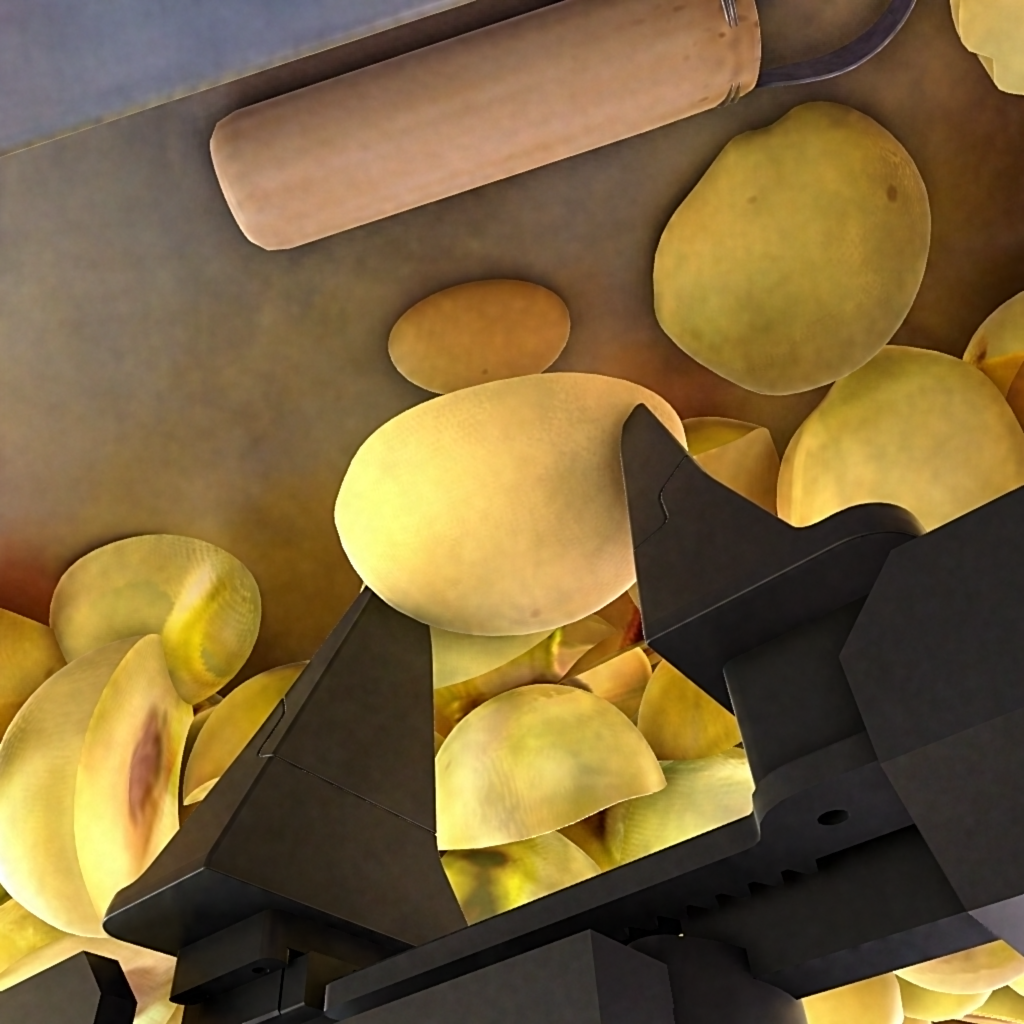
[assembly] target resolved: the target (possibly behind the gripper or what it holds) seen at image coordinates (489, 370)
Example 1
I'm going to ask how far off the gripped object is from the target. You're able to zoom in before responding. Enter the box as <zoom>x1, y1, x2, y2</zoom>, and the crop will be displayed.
<zoom>220, 240, 740, 760</zoom>
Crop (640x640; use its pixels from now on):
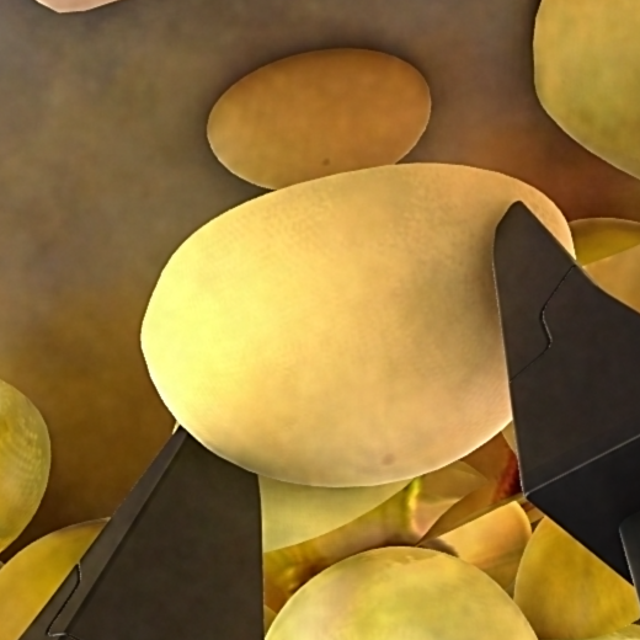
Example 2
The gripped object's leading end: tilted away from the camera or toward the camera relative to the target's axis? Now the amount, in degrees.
5 degrees toward
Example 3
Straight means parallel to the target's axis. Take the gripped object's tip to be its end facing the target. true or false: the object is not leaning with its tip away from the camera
true
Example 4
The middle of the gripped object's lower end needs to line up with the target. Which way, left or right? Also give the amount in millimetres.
2 mm right
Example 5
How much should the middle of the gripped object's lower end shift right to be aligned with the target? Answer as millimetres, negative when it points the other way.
2
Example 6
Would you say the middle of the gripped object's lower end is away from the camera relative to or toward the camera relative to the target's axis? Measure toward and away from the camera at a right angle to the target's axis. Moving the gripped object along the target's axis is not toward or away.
Away
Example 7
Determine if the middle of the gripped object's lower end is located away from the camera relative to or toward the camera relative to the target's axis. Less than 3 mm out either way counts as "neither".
neither
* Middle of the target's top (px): [331, 161]
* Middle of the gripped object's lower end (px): [359, 301]
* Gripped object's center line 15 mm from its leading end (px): [380, 377]
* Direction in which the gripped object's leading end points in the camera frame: [-0.22, -0.78, 0.58]
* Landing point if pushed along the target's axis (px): [322, 173]
